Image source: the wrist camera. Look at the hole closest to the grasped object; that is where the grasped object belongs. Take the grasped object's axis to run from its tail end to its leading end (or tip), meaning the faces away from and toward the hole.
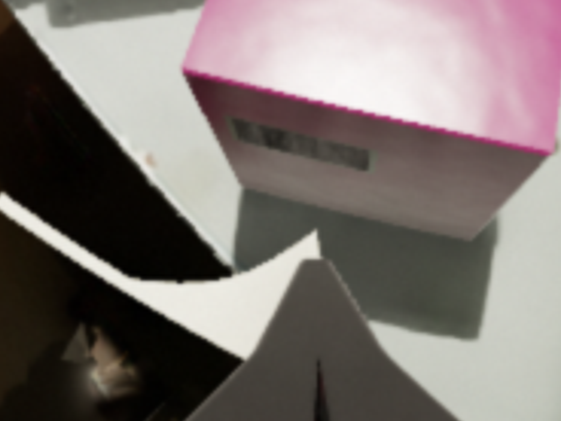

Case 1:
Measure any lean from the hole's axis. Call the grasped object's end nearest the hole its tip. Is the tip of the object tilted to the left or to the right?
The tip is tilted to the right.
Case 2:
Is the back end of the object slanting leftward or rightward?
It slants leftward.
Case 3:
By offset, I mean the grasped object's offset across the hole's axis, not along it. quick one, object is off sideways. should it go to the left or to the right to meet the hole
to the left
